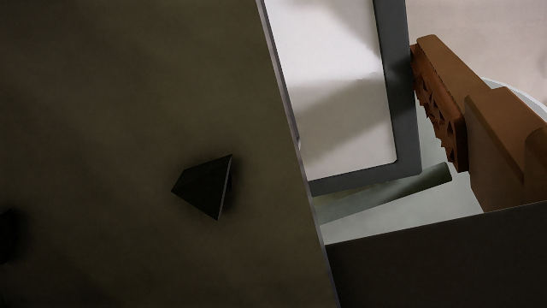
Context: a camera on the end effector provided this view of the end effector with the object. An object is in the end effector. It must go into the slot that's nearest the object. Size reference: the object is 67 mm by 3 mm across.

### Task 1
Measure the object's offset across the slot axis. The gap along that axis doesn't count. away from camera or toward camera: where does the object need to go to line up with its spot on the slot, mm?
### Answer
toward camera, 2.1 mm
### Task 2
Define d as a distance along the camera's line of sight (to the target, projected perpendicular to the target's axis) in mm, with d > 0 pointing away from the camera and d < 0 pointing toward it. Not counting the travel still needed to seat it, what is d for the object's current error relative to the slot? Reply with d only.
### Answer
2.1
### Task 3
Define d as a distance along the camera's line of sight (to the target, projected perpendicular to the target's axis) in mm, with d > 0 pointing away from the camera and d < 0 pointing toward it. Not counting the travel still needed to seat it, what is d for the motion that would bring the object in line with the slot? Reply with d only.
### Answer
-2.1
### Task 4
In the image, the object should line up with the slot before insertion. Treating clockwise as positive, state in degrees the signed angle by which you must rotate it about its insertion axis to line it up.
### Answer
+3°
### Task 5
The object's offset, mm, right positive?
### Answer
-2.8 mm
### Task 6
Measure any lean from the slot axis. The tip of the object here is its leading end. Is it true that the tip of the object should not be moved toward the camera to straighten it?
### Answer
No
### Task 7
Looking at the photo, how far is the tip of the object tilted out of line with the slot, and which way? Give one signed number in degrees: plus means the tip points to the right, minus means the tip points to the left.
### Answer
-10°
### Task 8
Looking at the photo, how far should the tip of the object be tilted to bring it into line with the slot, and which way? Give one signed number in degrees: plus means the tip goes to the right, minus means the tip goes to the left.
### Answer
10°
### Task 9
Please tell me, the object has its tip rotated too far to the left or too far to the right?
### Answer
Too far to the left.
